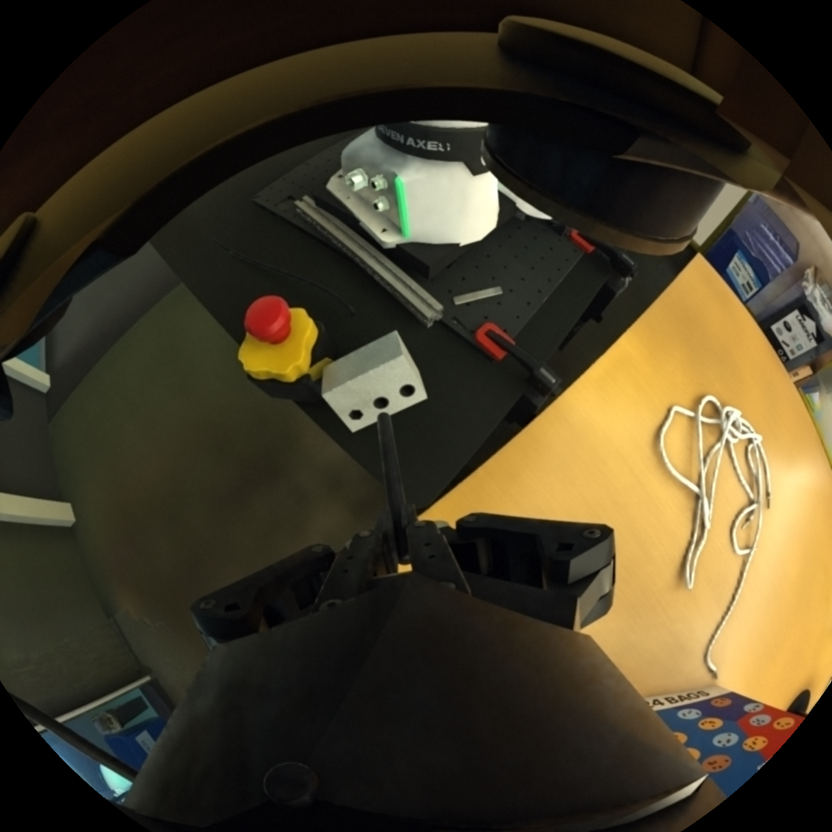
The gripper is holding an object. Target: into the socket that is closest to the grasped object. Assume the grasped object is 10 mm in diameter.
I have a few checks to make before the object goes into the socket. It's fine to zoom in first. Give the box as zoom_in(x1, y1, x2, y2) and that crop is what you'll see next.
zoom_in(330, 380, 430, 480)
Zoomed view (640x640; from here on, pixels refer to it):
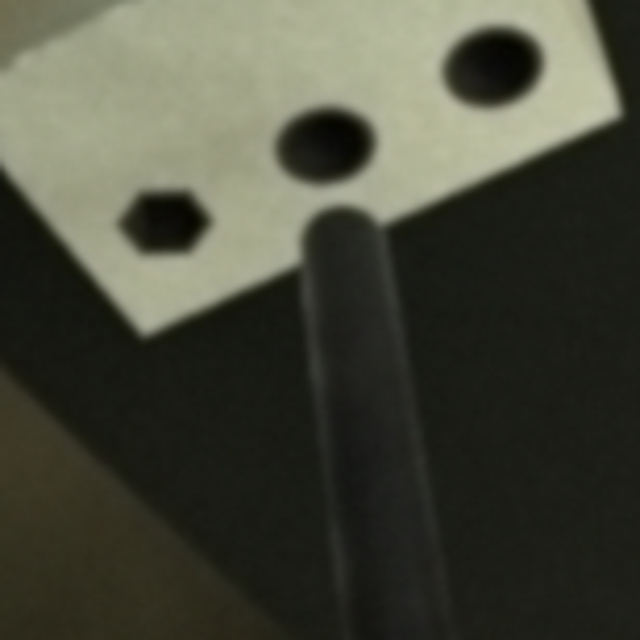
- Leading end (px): (340, 230)
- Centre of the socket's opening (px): (326, 146)
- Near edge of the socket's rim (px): (321, 113)
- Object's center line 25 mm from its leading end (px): (358, 363)
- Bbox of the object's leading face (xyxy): [301, 197, 379, 262]
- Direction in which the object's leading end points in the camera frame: [-0.16, -0.57, 0.81]
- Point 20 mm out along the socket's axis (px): (343, 254)
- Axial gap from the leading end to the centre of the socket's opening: 19.9 mm
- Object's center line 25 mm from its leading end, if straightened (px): (364, 383)
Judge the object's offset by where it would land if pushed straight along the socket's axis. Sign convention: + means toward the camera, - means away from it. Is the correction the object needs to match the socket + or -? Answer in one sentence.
The correction is -.
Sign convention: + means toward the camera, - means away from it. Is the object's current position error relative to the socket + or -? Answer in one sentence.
The error is +.
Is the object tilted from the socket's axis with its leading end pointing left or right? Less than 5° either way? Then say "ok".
ok
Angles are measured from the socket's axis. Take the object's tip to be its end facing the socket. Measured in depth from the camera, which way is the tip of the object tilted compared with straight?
Away from the camera
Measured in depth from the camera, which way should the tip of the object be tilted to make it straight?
Toward the camera
